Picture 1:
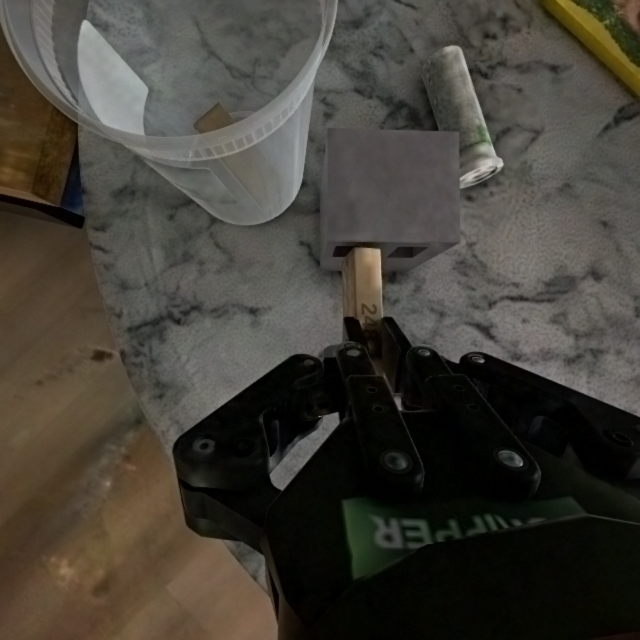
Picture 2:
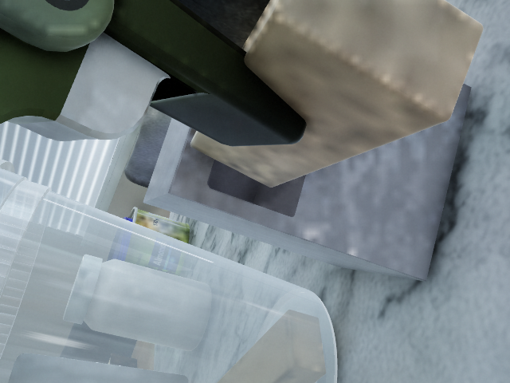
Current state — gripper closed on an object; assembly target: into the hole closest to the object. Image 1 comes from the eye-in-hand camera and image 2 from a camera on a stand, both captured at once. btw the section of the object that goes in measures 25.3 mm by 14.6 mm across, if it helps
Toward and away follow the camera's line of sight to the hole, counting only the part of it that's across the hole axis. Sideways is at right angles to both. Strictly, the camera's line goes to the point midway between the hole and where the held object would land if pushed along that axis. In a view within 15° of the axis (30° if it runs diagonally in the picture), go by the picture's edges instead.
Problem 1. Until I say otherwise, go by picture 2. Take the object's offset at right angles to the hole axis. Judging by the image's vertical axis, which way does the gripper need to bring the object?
Down

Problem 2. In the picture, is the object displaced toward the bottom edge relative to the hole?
No

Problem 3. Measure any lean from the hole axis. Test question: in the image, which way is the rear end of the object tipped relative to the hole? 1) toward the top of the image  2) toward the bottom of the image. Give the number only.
1

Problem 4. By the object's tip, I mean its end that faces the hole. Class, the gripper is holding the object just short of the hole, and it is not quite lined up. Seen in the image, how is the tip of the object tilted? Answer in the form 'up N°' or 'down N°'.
down 3°

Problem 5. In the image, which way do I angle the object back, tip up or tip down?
Tip up

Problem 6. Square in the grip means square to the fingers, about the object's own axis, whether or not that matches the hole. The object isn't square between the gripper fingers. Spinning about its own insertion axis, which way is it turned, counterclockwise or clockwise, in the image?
clockwise

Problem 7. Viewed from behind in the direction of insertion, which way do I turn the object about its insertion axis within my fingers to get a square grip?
Anticlockwise

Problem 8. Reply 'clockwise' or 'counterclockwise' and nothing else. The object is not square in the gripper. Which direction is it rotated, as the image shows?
clockwise

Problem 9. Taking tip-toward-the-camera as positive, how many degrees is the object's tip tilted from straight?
-4 degrees

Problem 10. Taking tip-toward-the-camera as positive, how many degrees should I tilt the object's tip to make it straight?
4 degrees

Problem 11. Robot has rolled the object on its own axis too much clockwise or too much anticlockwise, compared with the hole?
clockwise

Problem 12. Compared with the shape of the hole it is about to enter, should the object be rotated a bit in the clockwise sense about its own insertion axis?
No

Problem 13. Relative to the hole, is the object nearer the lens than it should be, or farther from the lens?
Nearer

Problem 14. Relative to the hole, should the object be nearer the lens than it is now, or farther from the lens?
Farther
